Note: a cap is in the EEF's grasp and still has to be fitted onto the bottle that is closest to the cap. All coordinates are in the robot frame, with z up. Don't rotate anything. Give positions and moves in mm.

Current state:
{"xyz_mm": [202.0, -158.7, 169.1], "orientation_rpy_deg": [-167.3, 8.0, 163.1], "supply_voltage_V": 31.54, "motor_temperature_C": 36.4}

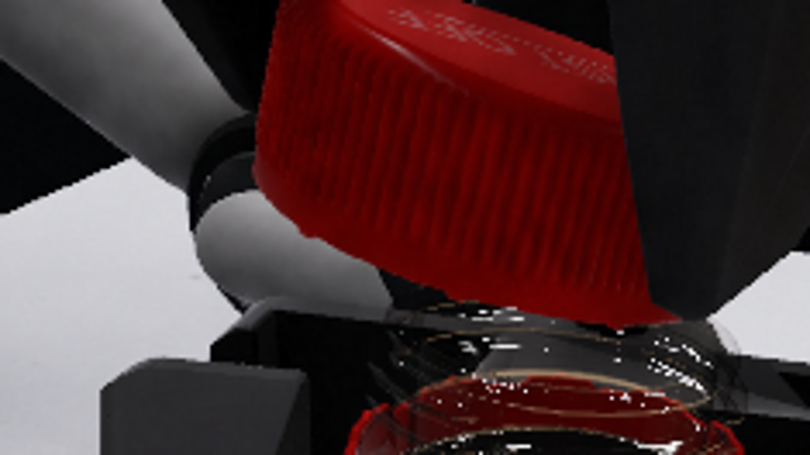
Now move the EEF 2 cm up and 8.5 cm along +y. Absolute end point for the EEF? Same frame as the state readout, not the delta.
[202.0, -73.7, 189.1]
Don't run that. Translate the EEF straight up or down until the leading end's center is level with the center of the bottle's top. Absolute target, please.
[202.0, -158.7, 162.2]
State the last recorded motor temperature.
36.4 C
